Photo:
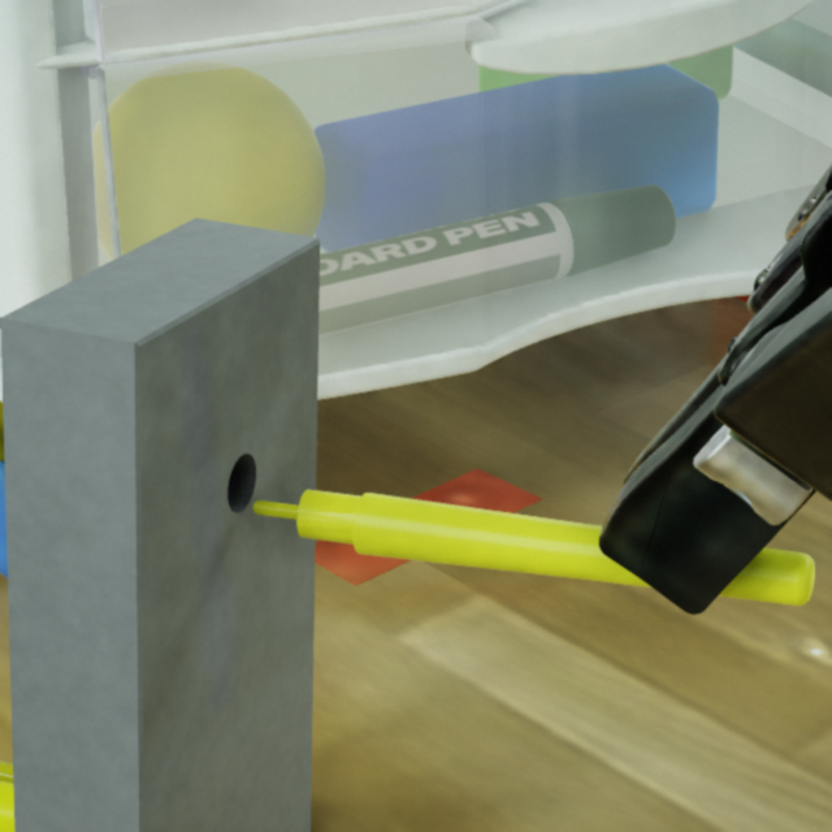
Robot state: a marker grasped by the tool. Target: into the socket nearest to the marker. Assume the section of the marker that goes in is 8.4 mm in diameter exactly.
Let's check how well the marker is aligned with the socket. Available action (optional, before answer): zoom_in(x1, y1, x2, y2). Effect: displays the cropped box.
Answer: zoom_in(170, 390, 430, 650)
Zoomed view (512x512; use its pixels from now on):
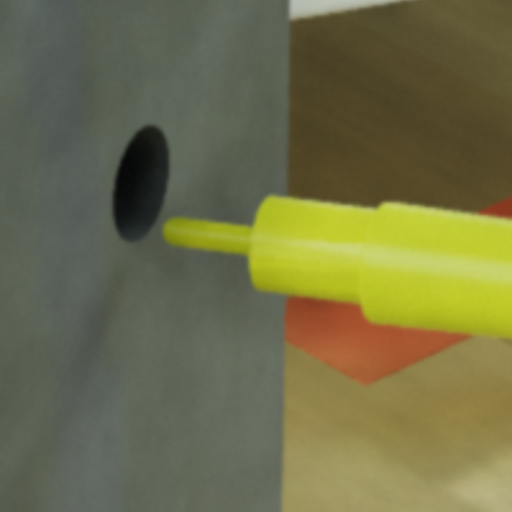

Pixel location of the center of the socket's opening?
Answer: (141, 184)

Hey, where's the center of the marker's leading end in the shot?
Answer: (163, 229)

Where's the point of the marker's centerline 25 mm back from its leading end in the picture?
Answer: (430, 264)

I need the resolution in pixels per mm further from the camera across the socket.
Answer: 4.9

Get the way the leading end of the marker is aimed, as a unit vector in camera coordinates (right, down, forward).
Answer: [-0.96, -0.11, 0.27]

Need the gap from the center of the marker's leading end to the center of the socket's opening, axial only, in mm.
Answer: 2.0 mm

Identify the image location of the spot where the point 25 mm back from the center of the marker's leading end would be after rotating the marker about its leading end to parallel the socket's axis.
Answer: (416, 282)

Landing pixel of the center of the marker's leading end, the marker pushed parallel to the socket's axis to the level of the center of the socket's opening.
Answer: (143, 225)

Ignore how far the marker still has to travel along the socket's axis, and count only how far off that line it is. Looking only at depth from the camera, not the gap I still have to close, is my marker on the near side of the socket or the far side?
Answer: It's on the far side.

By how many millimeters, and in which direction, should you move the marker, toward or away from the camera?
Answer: 2.1 mm toward the camera

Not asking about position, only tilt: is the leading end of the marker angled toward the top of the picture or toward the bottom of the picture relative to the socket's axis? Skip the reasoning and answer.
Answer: down

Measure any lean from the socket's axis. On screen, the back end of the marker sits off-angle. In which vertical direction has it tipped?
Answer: Up

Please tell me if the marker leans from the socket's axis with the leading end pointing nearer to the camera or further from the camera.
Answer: nearer

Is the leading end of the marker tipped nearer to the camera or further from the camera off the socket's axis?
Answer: nearer
